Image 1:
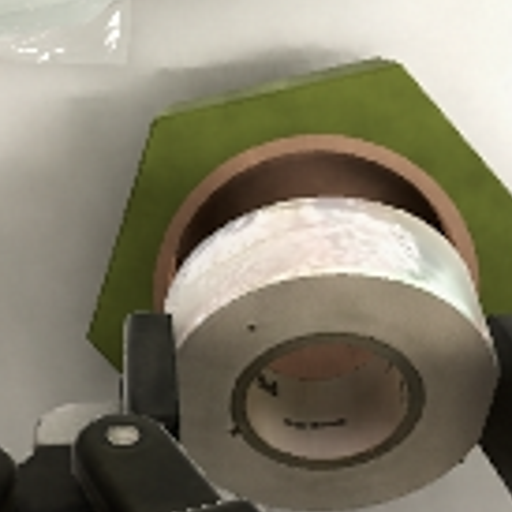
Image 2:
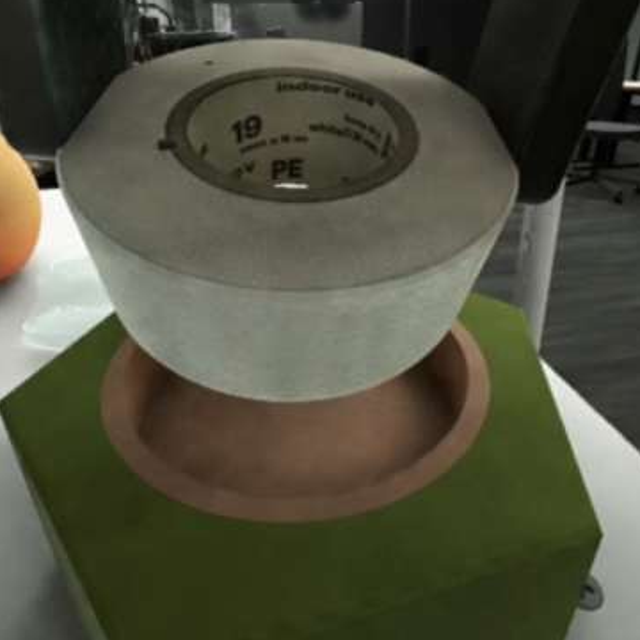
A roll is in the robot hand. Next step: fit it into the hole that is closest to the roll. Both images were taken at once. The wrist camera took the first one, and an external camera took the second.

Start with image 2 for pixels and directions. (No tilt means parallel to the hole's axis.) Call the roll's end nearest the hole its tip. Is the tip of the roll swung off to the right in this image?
No.

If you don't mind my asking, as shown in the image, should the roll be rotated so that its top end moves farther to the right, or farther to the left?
Its top end should move 3° farther to the left.

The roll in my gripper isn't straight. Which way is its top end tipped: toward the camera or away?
Toward the camera.
